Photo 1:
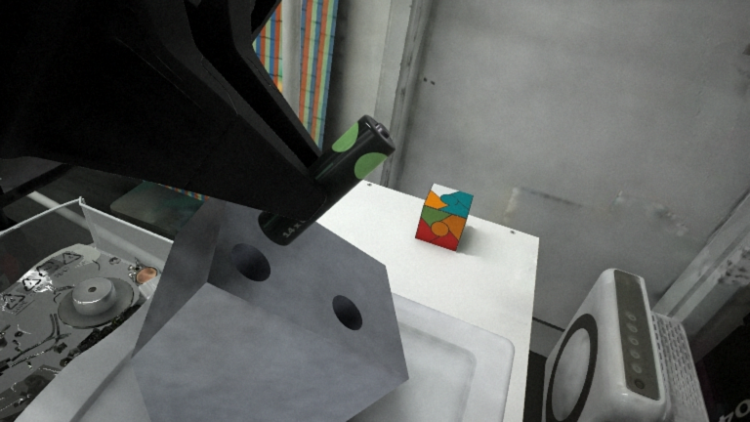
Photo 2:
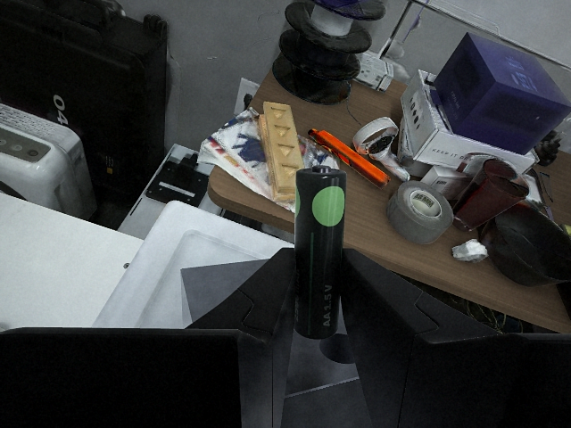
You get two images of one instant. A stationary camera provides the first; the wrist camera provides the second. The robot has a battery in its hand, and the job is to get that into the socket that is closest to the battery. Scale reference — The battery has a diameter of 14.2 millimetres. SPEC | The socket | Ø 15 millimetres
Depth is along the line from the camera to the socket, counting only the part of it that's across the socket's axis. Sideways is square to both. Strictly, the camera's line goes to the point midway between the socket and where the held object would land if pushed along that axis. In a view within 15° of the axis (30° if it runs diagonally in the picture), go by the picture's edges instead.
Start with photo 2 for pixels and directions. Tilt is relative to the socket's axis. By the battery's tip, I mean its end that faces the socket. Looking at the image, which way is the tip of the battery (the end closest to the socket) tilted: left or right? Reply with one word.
right
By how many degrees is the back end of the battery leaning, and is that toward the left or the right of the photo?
3°, toward the left.
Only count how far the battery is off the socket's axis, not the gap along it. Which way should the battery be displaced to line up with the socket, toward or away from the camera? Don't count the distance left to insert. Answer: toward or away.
away
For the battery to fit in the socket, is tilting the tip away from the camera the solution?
Yes
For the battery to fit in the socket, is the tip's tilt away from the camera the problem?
No
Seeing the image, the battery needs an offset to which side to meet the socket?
The right
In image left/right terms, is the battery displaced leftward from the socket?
Yes
